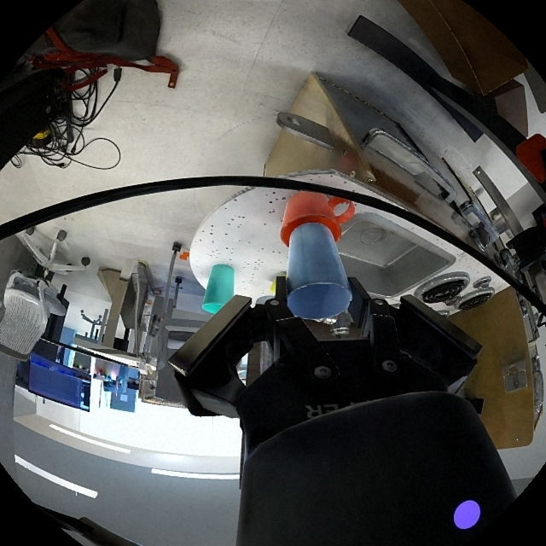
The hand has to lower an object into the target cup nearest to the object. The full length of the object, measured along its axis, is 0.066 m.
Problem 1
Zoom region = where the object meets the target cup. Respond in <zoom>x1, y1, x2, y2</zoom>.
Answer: <zoom>230, 160, 420, 350</zoom>
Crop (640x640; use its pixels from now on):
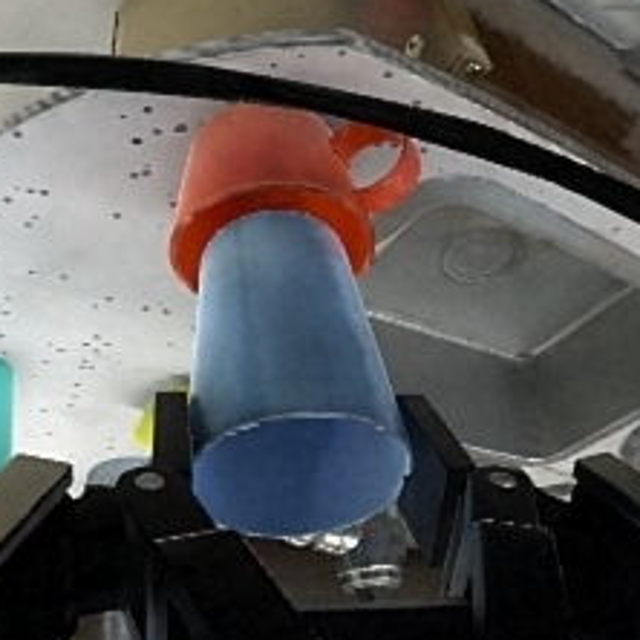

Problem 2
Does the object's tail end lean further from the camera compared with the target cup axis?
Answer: No

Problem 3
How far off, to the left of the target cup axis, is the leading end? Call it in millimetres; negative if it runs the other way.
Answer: 0.2

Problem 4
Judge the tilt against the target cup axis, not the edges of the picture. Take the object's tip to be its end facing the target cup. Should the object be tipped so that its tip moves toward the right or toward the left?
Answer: Its tip should move toward the right.

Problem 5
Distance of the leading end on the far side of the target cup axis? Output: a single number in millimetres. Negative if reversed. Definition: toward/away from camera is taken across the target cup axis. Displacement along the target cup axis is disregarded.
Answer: -11.2

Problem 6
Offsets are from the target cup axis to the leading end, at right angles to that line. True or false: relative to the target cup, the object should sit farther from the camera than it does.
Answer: True
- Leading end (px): (273, 264)
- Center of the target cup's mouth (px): (273, 255)
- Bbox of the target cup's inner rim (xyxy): [176, 189, 367, 308]
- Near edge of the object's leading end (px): (267, 208)
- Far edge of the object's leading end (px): (277, 314)
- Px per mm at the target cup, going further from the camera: 2.2
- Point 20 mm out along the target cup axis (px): (278, 314)
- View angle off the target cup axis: 52 deg
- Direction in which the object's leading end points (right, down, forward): [0.03, -0.78, 0.62]
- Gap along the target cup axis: 11.9 mm
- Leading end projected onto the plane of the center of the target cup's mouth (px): (270, 229)
